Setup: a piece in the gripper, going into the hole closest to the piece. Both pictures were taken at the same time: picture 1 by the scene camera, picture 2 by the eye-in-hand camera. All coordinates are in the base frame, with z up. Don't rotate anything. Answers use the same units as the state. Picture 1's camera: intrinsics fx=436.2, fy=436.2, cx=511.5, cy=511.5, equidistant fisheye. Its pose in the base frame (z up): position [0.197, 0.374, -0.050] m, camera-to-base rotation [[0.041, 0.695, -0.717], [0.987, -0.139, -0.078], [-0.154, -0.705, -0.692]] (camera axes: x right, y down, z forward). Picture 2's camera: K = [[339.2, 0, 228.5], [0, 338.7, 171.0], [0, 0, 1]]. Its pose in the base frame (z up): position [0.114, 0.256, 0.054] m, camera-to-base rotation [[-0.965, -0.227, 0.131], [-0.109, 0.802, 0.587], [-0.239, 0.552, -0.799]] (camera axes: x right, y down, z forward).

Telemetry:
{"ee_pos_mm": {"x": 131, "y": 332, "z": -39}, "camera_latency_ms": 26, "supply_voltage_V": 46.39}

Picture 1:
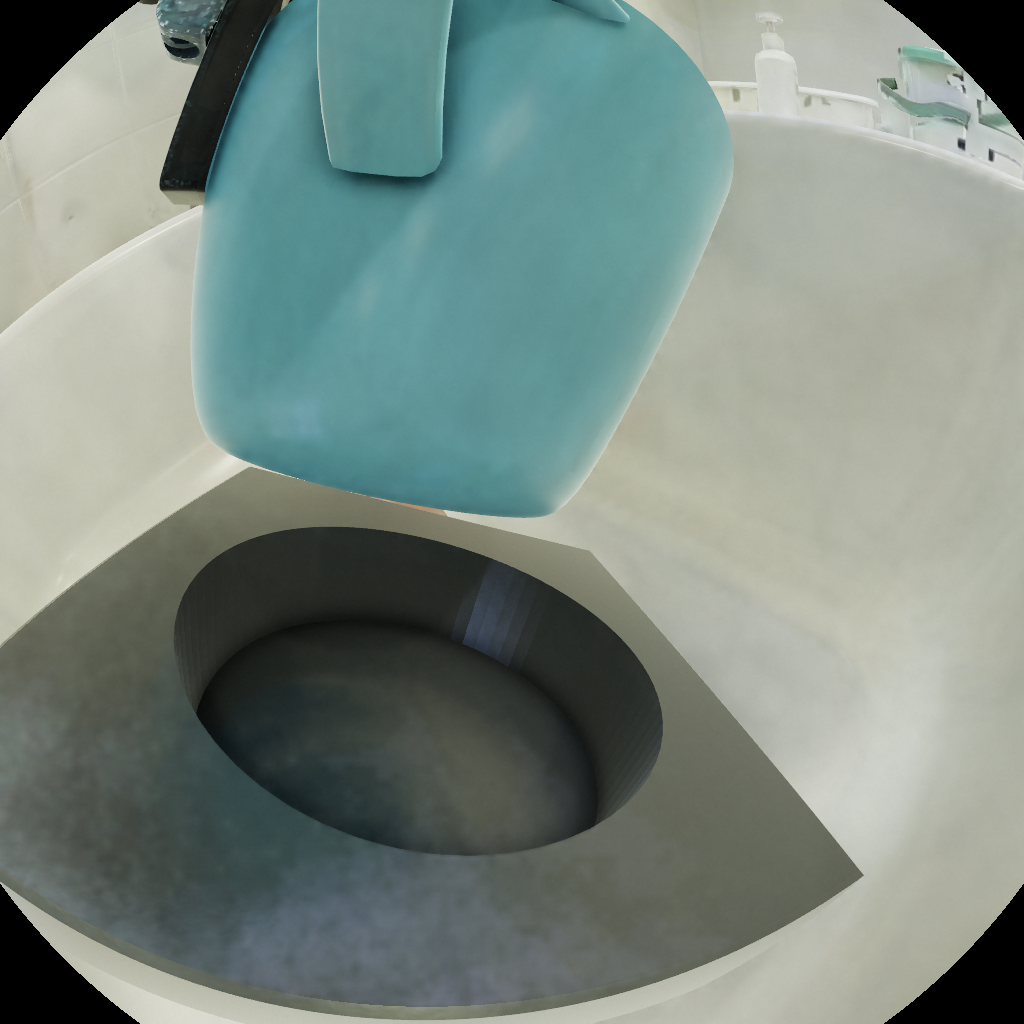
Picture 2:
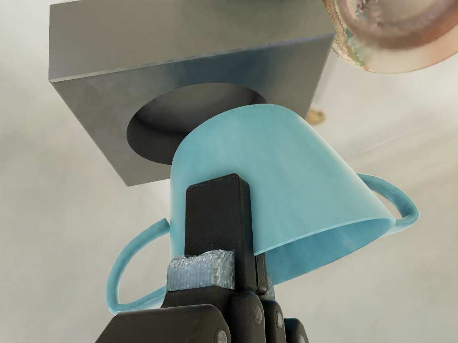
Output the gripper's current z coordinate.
-39

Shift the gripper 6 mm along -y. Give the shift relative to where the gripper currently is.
{"x": 0, "y": -6, "z": 0}
